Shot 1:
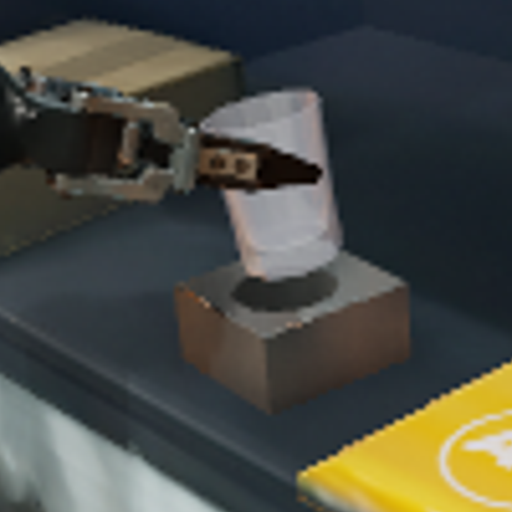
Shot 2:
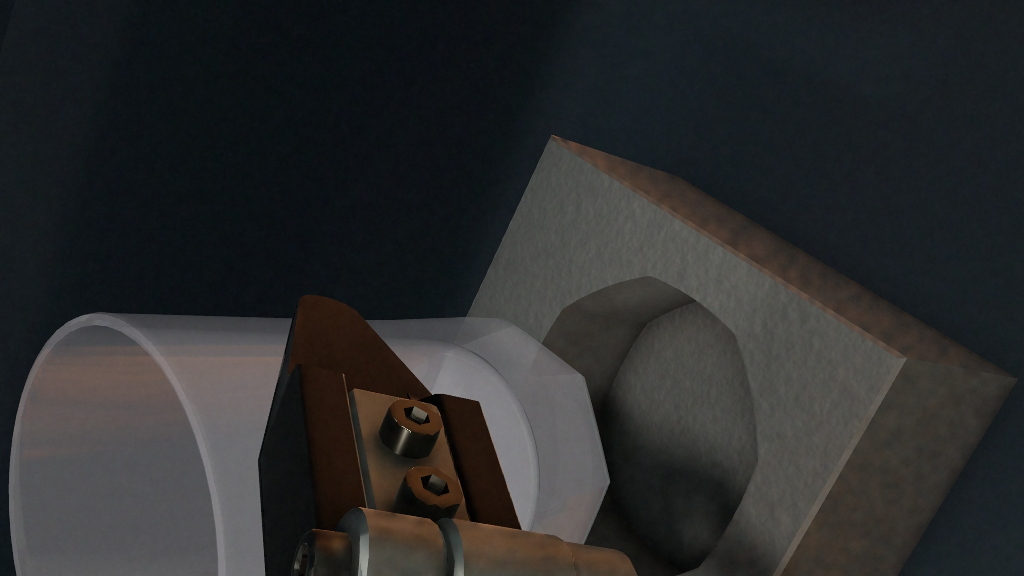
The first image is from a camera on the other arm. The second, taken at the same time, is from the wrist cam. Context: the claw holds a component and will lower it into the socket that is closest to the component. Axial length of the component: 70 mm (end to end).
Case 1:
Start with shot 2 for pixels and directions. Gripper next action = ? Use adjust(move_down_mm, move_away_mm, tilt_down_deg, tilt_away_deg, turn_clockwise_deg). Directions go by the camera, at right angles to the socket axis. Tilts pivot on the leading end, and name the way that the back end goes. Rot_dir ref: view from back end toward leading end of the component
adjust(-4.6, -20.5, -9, 1, 0)
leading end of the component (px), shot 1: [295, 261]
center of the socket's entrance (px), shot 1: [285, 288]
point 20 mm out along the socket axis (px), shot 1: [282, 245]
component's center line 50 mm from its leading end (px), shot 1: [269, 154]
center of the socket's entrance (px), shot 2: [625, 429]
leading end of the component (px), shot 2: [512, 453]
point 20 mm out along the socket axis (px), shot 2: [535, 422]
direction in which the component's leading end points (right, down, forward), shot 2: [0.68, -0.03, 0.73]
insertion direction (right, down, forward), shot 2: [0.70, 0.13, 0.71]
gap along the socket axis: 3.1 mm
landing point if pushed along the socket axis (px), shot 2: [525, 453]
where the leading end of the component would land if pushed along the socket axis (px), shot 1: [295, 267]

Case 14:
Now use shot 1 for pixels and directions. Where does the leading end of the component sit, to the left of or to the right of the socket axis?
right

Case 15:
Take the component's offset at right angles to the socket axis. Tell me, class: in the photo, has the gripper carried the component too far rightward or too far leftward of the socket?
It has carried it too far rightward.
